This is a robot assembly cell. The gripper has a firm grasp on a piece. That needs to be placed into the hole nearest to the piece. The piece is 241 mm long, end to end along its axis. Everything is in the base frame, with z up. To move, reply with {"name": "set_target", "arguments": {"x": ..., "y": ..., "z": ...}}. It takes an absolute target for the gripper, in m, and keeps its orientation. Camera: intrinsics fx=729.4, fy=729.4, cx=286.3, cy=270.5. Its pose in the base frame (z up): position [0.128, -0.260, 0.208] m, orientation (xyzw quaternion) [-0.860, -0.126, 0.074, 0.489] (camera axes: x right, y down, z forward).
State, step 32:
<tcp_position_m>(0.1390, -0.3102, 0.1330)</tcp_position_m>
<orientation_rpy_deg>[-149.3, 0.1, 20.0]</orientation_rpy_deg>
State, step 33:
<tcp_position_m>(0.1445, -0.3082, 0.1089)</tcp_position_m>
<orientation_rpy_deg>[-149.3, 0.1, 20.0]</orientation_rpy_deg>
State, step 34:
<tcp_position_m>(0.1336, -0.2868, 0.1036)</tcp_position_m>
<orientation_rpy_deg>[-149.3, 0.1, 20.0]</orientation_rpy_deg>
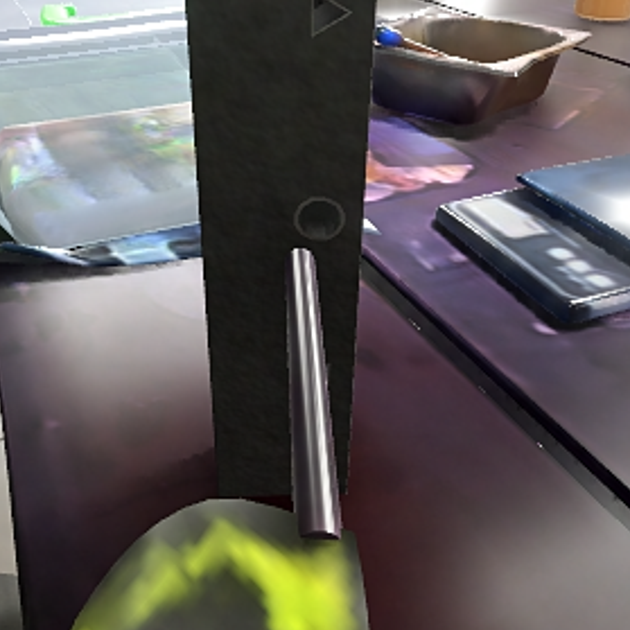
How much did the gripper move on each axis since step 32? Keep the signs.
(-0.0054, 0.0234, -0.0294)
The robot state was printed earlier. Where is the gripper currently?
(0.1336, -0.2868, 0.1036)
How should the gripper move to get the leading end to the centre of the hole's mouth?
{"name": "set_target", "arguments": {"x": 0.1341, "y": -0.2674, "z": 0.1068}}
